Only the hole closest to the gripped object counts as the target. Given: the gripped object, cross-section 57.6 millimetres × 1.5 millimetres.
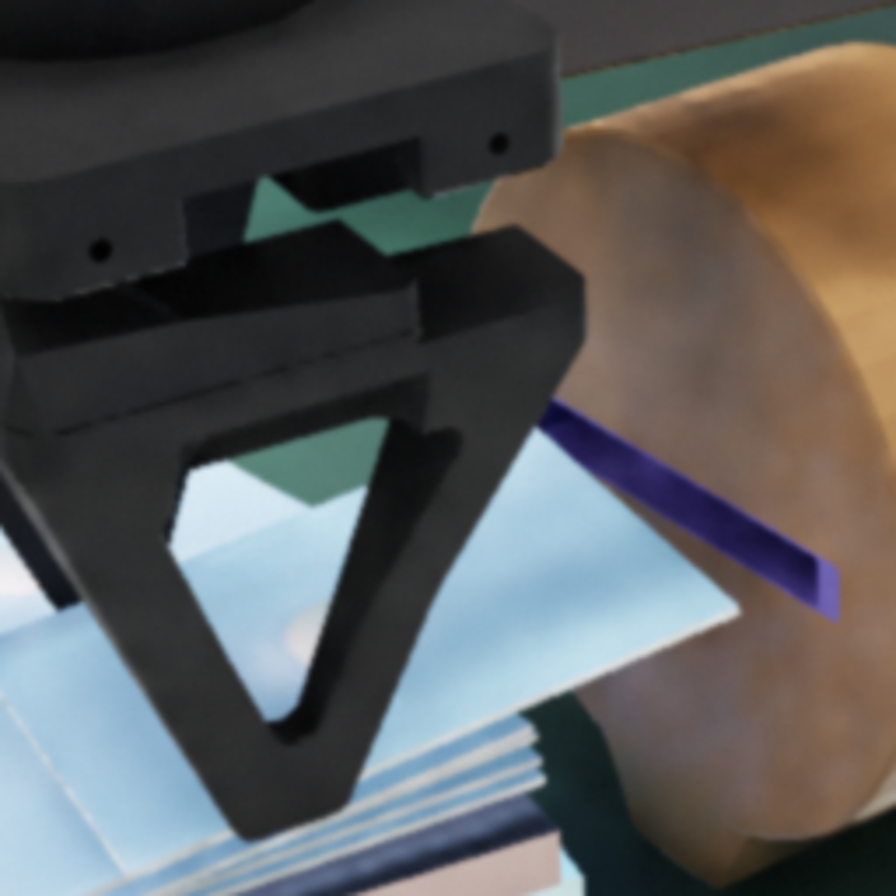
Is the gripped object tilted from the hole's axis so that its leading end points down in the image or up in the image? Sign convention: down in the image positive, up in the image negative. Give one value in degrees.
-1

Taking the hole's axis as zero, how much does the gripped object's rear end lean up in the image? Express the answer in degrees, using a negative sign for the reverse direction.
-1

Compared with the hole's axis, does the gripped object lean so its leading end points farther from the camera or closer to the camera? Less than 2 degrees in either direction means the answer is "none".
Closer

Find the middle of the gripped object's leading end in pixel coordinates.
[629, 512]

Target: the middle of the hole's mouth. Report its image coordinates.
[666, 491]

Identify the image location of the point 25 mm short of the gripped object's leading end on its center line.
[467, 580]

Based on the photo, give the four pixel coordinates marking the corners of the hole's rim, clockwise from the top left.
[529, 385], [818, 559], [817, 608], [531, 431]

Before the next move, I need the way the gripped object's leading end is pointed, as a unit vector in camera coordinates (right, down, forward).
[0.88, -0.36, 0.32]

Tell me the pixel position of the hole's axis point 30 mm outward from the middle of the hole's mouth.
[487, 562]

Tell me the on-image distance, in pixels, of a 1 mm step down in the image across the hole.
7.3

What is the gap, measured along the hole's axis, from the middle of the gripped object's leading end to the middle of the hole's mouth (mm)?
6.7

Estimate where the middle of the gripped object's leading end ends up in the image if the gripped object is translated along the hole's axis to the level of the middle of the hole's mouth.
[668, 496]

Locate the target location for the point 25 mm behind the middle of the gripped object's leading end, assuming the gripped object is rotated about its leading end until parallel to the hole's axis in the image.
[478, 571]
